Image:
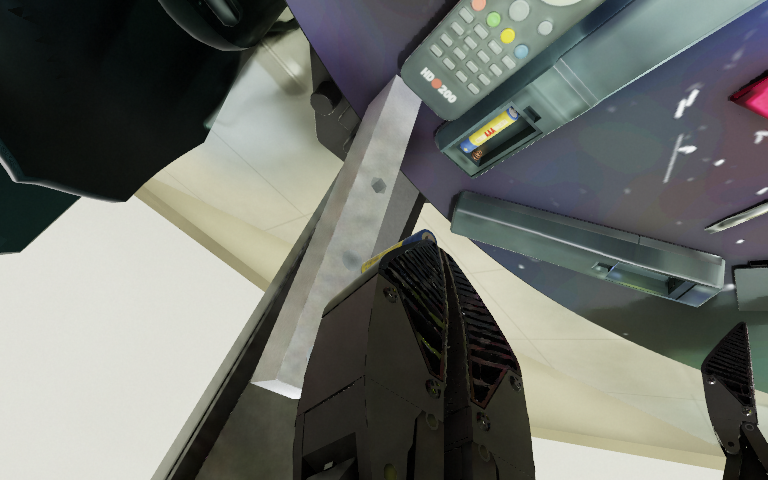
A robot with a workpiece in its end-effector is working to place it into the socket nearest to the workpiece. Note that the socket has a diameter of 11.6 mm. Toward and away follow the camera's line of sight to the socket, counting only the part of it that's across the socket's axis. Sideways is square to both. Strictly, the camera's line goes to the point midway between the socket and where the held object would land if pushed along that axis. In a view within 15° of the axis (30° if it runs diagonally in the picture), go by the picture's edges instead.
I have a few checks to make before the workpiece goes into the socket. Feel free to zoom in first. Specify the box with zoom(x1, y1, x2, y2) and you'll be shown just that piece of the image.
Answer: zoom(290, 240, 390, 340)
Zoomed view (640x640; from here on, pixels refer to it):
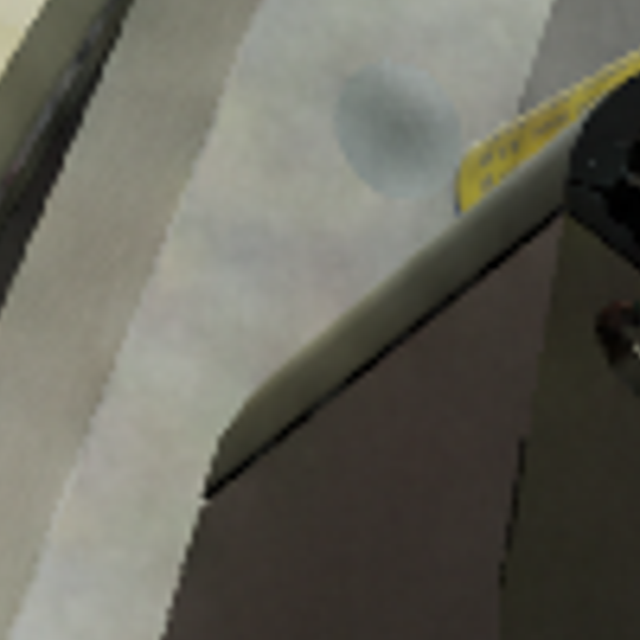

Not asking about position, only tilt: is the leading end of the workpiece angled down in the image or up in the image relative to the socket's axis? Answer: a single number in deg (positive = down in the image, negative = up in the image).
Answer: 1

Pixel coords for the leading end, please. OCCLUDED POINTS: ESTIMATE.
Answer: (505, 203)

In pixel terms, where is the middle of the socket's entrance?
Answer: (399, 129)

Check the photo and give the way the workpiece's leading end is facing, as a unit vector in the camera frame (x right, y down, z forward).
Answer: [-0.59, 0.36, 0.72]

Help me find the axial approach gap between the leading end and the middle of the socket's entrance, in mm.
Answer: 12.3

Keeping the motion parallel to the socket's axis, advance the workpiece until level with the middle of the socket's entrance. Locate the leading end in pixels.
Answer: (425, 241)
